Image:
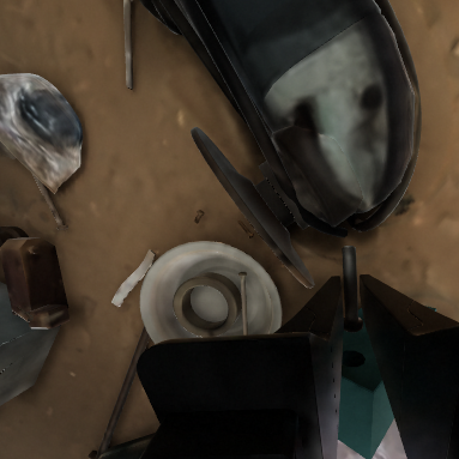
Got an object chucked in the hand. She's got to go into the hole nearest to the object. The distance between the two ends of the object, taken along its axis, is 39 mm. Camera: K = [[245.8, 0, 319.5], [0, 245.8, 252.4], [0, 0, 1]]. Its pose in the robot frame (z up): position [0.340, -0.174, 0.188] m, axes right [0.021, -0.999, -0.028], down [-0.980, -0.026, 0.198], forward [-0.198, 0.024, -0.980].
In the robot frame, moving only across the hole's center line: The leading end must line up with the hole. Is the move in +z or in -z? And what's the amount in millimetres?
+z, 0.4 mm
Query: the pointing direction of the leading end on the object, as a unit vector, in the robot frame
[-1.00, -0.08, 0.00]
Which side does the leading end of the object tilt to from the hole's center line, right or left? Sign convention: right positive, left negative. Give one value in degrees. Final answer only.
4
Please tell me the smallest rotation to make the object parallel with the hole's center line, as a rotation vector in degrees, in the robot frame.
[0, 0, -4]
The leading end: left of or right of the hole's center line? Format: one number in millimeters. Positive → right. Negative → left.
-0.1
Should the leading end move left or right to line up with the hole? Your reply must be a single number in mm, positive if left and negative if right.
-0.1
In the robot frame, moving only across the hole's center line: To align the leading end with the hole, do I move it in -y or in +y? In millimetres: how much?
-y, 0.1 mm
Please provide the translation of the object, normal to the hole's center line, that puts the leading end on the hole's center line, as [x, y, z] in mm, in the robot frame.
[0.0, -0.1, 0.4]
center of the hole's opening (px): (351, 358)
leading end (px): (352, 329)
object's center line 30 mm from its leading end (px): (349, 266)
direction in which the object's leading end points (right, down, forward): [0.06, 0.98, 0.20]
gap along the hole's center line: 14.7 mm
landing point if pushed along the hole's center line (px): (351, 357)
